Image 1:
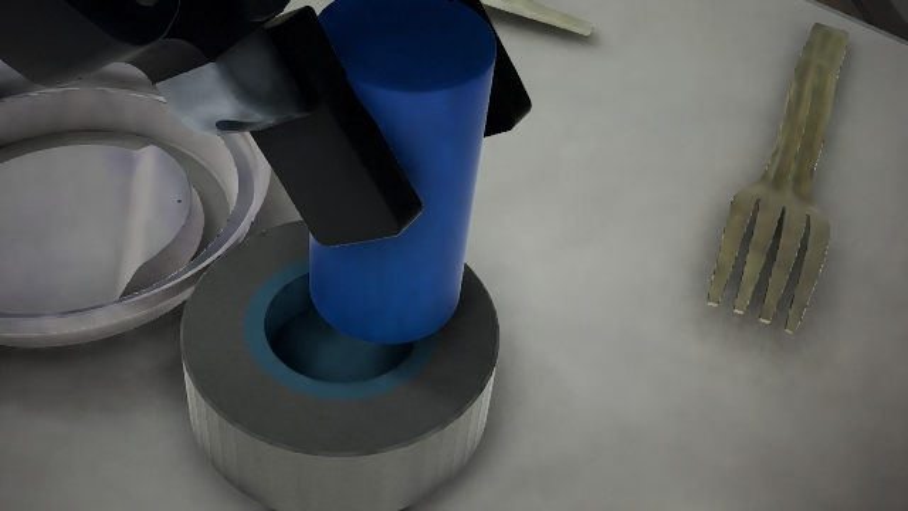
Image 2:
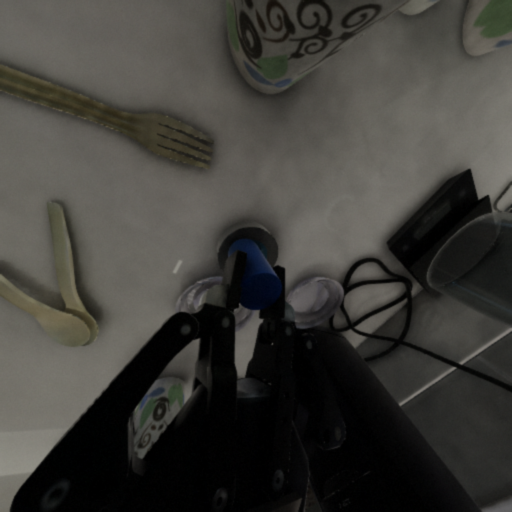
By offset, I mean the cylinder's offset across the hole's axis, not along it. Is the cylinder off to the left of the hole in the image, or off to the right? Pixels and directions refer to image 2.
It's off to the left.

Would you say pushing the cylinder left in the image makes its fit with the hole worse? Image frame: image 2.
Yes

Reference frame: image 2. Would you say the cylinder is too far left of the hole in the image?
Yes

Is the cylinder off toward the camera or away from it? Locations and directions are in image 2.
toward
